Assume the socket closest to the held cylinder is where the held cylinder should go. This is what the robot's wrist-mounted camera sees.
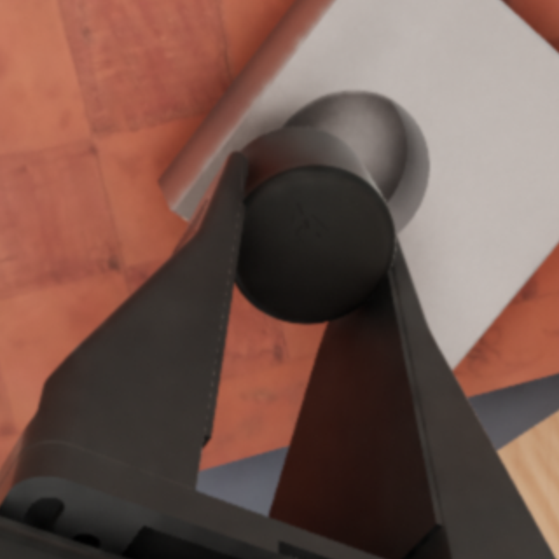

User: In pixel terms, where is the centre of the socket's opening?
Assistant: (348, 175)
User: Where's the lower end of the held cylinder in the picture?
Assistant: (294, 199)
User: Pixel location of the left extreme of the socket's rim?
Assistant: (263, 182)
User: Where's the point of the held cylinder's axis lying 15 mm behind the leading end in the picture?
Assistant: (306, 230)
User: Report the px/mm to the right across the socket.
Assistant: 5.0
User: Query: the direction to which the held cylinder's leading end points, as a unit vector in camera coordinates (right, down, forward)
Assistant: [-0.15, -0.40, 0.90]
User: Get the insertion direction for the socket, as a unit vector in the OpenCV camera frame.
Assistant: [-0.27, -0.36, 0.89]
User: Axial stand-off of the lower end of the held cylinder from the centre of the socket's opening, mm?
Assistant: 4.5 mm
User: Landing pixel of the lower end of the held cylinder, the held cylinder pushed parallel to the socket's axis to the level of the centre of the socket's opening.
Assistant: (289, 192)
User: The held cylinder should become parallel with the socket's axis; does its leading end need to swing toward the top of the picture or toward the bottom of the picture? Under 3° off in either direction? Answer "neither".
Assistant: neither
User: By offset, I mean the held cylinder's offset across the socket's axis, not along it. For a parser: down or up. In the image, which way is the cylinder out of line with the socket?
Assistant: down
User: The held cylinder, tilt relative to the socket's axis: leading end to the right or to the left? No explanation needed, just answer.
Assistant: right
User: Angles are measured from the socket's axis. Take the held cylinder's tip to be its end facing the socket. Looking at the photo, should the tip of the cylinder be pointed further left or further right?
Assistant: It should be pointed further left.
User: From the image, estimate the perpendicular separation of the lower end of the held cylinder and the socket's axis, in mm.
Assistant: 11.9 mm
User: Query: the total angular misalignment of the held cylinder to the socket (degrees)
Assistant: 7°
